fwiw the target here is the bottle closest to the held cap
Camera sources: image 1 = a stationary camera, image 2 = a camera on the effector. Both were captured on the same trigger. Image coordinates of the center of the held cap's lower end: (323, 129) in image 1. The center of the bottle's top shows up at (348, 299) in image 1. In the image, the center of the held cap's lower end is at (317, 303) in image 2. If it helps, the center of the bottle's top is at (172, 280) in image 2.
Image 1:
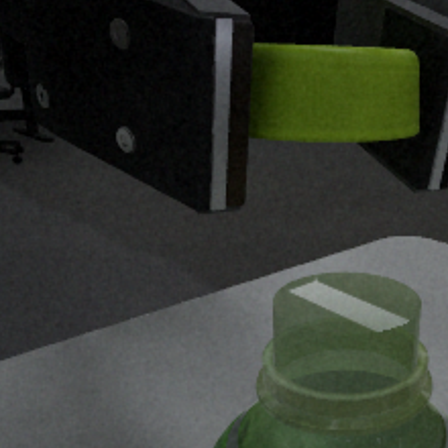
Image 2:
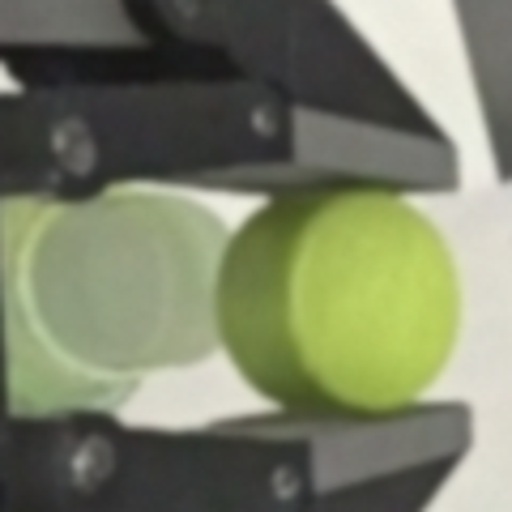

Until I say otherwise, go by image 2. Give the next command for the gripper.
Tilt the held cap's rear end 3° away from the camera, pivoting on its leading end. Shift the held cap 4 mm up in the image and 2 mm away from the camera. Then slide it straight on.
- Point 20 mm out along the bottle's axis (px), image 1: (351, 187)
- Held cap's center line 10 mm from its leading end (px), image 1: (322, 62)
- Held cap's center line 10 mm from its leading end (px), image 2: (371, 301)
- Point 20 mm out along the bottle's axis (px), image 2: (275, 274)
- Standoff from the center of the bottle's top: 29 mm
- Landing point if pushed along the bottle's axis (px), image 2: (162, 310)
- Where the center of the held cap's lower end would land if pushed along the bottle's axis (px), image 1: (320, 300)
